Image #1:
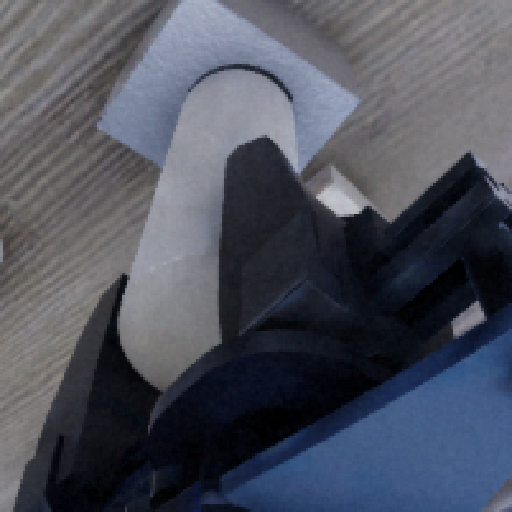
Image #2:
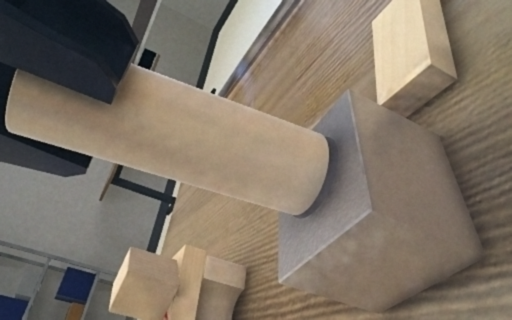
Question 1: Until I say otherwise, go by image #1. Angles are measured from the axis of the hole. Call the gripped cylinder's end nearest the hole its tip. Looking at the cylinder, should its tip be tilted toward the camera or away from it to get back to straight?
toward
